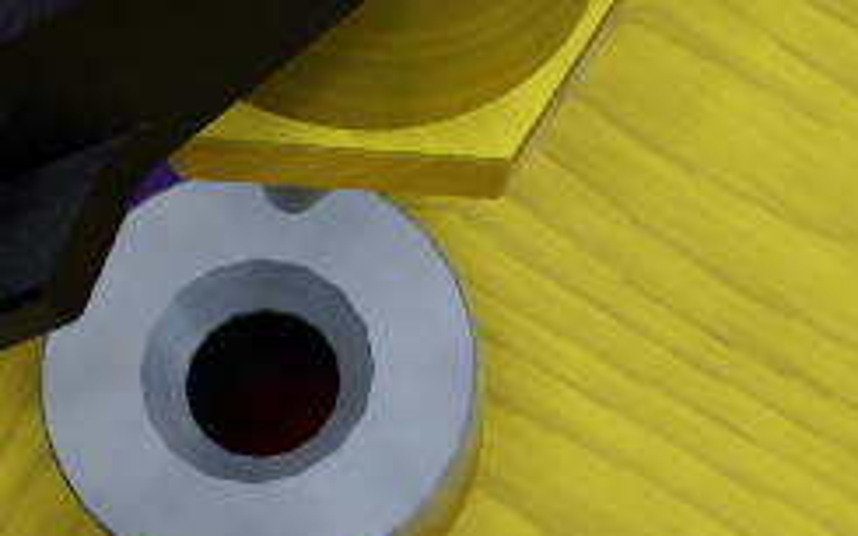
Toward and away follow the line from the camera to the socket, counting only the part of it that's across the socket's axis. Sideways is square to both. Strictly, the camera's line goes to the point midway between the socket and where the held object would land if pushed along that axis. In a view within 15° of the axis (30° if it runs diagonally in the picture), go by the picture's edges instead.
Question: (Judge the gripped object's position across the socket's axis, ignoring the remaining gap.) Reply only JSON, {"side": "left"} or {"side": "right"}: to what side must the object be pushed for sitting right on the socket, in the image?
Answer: {"side": "left"}
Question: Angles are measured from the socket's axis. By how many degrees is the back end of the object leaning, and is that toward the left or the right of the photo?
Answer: 13°, toward the right.
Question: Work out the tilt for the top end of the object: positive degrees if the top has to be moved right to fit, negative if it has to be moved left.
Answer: -13°
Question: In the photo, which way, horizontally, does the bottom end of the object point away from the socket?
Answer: Left
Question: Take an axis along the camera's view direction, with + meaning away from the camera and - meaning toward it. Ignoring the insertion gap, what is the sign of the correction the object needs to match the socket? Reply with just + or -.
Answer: -
